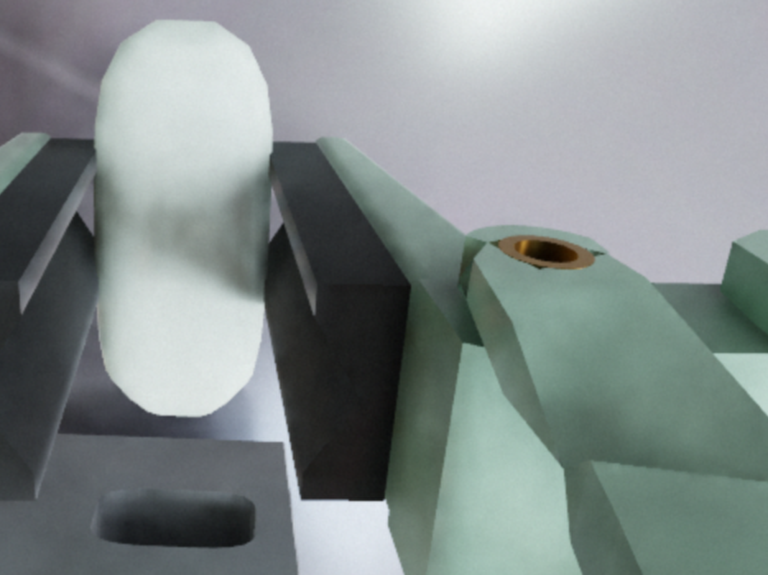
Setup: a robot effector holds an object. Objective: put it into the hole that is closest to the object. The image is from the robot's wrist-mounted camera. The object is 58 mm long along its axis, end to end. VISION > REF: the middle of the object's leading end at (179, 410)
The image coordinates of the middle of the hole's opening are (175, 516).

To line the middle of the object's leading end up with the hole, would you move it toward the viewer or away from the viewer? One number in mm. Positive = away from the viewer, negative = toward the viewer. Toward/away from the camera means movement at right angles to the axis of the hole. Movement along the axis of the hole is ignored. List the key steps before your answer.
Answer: Leading end at (179, 410), hole at (175, 516)
Gap along the axis ≈ 17.8 mm
Pushed straight in, it lands at (178, 509)
Its miss has a component of 7.5 px away from the viewer
Scale that way ≈ 4.19 px/mm
Offset = 7.5 / 4.19 = 1.8 mm
Final answer: -1.8
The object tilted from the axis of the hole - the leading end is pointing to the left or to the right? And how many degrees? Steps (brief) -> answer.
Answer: Leading end at (179, 410)
50 mm back along its center line: (184, 81)
If it were straight, that would be at (181, 82)
The difference has a component of 3.0 px to the right
At about 7.32 px/mm, that's 3.0 / 7.32 = 0.4 mm
Its rear end leans asin(0.4 / 50) = 0° that way
Final answer: 0°
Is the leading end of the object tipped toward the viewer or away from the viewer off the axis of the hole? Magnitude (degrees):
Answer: toward, 2°
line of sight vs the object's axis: 61°
